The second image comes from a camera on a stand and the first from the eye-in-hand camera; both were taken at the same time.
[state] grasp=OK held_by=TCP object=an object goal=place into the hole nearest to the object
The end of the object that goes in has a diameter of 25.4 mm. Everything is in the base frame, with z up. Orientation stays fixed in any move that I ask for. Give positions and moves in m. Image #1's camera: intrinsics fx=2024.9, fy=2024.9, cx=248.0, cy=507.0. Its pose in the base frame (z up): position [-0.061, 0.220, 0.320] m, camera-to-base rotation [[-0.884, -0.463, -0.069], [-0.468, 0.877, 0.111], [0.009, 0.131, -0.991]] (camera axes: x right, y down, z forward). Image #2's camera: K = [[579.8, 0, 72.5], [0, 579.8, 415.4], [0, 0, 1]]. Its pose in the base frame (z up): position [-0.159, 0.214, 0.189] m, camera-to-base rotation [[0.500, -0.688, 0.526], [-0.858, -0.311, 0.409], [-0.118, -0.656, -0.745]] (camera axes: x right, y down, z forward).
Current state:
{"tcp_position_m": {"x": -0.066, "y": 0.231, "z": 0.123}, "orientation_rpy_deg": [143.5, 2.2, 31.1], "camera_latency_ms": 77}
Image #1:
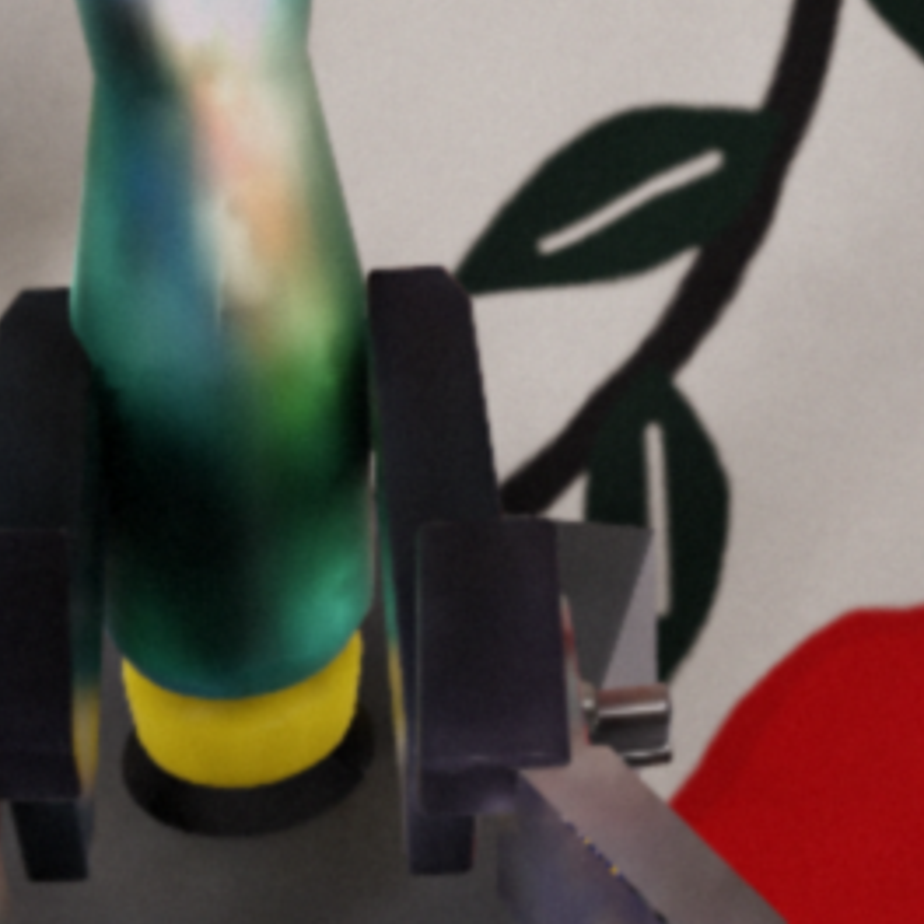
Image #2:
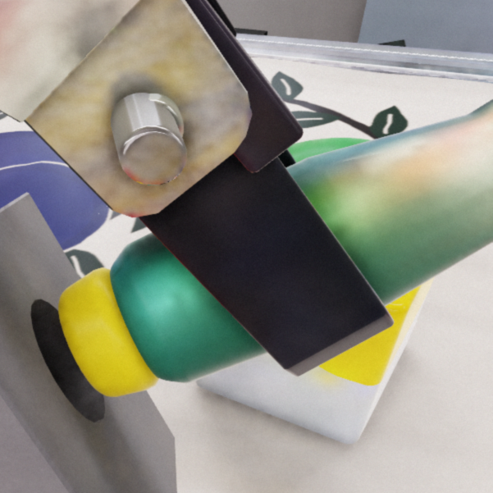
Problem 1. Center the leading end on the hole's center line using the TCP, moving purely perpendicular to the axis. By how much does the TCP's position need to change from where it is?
{"x": 0.001, "y": 0.000, "z": -0.002}
